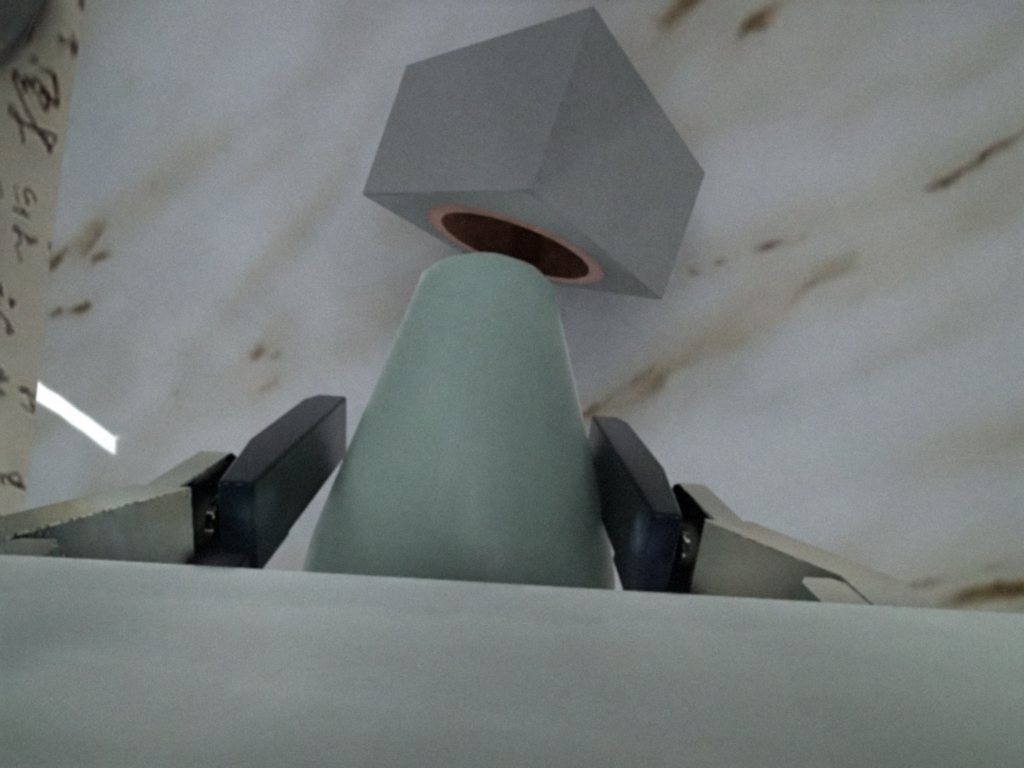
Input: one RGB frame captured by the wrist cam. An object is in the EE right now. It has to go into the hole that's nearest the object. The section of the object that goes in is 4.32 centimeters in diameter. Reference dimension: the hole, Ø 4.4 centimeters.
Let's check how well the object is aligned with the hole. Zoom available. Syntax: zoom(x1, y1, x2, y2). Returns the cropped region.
zoom(100, 90, 710, 700)
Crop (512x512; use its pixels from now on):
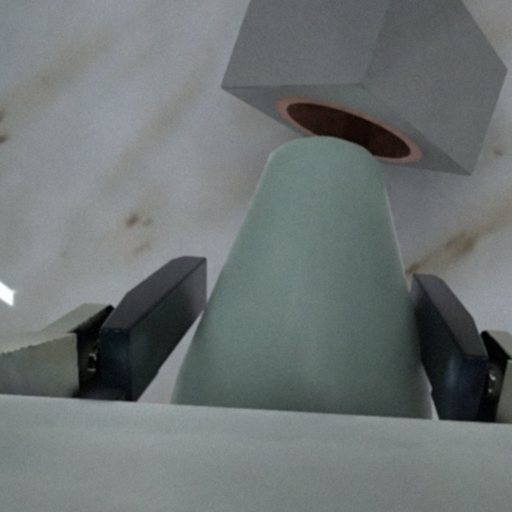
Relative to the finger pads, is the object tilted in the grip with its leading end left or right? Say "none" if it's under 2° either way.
none
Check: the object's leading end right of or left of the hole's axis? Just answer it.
left
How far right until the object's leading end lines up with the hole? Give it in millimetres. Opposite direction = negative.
5.2
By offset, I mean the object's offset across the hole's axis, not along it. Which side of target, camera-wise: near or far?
Near.
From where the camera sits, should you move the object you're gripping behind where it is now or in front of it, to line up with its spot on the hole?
Behind
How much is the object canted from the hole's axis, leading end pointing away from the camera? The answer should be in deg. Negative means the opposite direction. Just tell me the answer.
8
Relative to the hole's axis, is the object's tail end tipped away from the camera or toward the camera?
toward
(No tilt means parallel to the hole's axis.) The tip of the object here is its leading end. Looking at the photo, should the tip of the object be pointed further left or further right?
It should be pointed further right.
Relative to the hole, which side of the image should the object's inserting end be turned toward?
Right
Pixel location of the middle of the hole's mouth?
x=348, y=133
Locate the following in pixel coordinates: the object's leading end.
x=328, y=142
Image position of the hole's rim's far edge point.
x=342, y=146
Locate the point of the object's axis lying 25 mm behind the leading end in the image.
x=320, y=222
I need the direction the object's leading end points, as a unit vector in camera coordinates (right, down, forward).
[0.09, -0.99, 0.12]
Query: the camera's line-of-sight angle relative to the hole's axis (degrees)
76
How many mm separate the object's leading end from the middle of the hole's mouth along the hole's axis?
8.2 mm
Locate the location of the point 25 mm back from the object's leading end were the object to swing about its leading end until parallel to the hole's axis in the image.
x=301, y=219
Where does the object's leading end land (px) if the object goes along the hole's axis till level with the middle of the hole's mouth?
x=336, y=117
